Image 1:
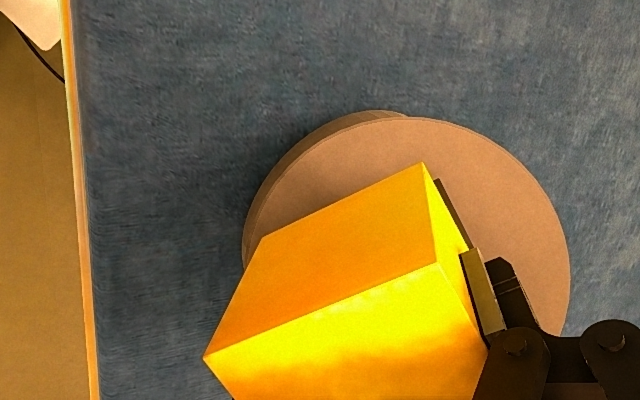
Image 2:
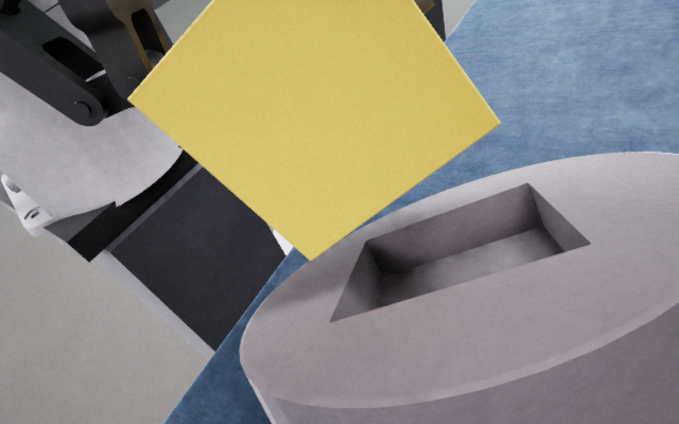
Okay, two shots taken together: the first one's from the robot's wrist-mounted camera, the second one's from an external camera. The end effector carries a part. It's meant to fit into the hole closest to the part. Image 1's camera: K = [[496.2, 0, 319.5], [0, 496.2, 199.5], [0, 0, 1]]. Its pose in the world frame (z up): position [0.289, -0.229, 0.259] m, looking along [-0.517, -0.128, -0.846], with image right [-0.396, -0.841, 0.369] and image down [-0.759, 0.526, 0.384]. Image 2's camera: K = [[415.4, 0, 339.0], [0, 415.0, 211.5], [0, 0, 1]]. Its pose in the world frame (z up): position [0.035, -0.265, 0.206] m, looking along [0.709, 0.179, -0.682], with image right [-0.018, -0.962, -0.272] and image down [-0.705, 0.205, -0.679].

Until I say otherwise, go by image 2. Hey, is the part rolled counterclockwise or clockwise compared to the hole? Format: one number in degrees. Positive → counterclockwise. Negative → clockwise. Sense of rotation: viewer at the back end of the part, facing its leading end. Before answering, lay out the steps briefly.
Across its leading end, its midline runs from (317, 208) to (469, 90)
Matched to the hole, that would run from (317, 207) to (469, 91)
So it's rolled about 1° counterclockwise
Answer: 1

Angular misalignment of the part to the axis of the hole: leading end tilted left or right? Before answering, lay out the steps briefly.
Leading end at (387, 154)
50 mm back along its center line: (289, 44)
If it were straight, that would be at (330, 19)
The difference has a component of 44.3 px left
At about 3.04 px/mm, that's 44.3 / 3.04 = 14.6 mm
Its back end leans asin(14.6 / 50) = 17° that way, so its leading end points right
Answer: right

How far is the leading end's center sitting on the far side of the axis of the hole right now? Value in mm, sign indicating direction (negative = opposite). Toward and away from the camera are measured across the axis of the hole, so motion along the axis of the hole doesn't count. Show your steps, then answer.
Image 2: leading end at (387, 154), hole at (444, 241)
Image 1: leading end at (380, 272), hole at (404, 279)
Let g be the gap along the axis, d the offset away from image 2's camera, and s the offset to the right in image 2
s ≈ -6.4 mm
In image 2 it looks 36.6 mm out along the axis: 0.95 g + 0.32 d + 0.01 s = 36.6
In image 1 it looks -7.5 mm out along the axis: 0.21 g - 0.98 d + 0.01 s = -7.5
Solving: g = 33.6 mm, d = 14.8 mm
Answer: 14.8

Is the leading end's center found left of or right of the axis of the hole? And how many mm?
6.4 mm left

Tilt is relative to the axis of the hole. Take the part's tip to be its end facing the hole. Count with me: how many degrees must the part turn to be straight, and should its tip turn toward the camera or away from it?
17 degrees, toward the camera.

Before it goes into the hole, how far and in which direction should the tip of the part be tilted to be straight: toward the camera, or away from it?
17° toward the camera

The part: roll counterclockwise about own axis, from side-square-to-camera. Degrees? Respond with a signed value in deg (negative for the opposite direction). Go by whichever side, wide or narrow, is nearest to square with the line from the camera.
-11
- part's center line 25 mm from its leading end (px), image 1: (378, 310)
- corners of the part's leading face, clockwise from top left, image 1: (261, 237), (422, 160), (499, 307), (346, 362)
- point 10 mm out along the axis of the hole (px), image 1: (407, 283)
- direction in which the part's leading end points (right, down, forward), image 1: [0.13, -0.41, 0.90]
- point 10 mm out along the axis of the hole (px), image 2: (433, 215)
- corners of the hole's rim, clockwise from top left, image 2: (366, 240), (528, 182), (591, 244), (328, 323)
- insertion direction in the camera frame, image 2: [0.41, 0.90, 0.17]
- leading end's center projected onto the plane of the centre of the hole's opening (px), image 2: (422, 236)
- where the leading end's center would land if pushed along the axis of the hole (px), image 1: (374, 260)

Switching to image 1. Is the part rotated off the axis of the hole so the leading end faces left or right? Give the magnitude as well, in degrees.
5° right
